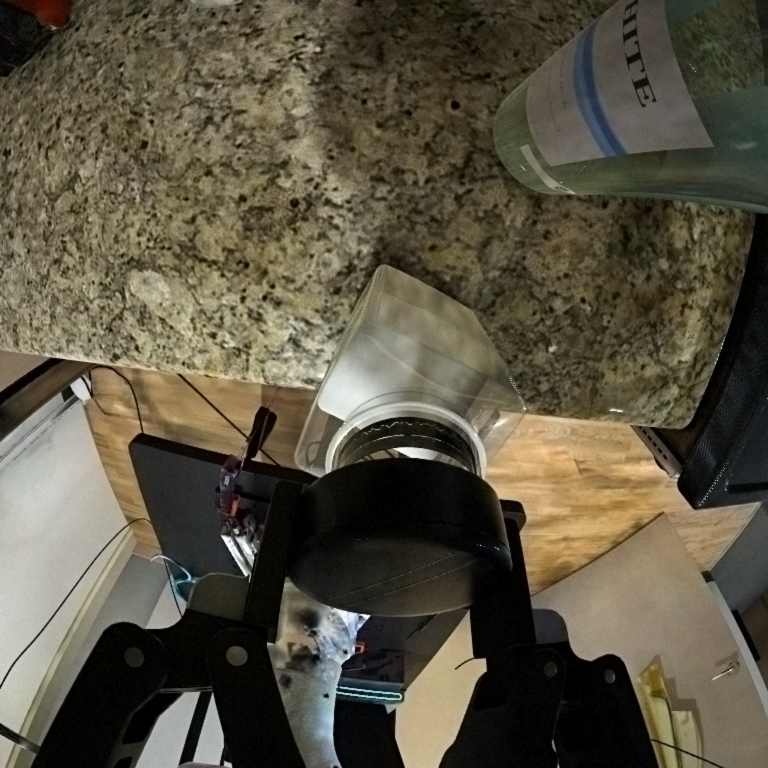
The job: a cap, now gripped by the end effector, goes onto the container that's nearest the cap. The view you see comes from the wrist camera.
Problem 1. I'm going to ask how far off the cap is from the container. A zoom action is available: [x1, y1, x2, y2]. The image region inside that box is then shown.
[270, 320, 570, 620]
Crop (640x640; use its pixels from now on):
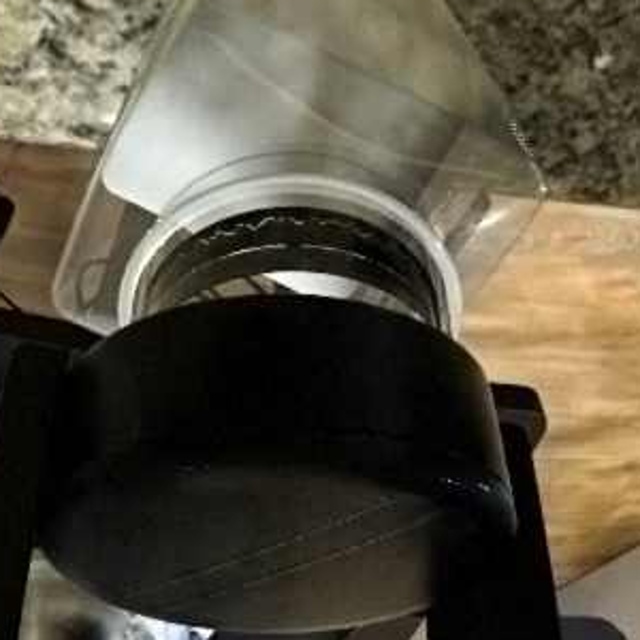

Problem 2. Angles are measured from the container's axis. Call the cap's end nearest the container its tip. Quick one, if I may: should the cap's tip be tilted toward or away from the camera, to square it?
Away

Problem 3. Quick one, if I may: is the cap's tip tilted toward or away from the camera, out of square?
Toward

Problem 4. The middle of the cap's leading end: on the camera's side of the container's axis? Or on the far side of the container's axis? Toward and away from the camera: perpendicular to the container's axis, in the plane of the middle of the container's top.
Camera's side

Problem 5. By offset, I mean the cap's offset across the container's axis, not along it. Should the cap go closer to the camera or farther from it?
Farther

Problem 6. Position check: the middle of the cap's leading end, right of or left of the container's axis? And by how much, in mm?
Left, 2.1 mm

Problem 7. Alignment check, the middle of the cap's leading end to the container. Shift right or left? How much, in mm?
Right, 2.1 mm

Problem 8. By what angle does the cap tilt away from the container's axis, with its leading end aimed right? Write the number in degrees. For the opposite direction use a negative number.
-1

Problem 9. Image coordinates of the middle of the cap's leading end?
[275, 430]

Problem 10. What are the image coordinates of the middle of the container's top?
[291, 396]

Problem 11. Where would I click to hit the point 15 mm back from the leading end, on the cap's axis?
[276, 536]

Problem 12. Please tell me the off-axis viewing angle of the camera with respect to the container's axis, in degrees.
46°

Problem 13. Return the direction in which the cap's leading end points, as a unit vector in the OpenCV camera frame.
[0.02, -0.61, 0.79]

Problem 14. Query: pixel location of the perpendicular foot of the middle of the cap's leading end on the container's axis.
[291, 466]

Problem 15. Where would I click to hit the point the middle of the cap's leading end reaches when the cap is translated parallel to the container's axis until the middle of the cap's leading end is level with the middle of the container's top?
[276, 359]

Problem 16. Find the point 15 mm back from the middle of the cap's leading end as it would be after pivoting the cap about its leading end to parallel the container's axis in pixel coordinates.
[273, 525]
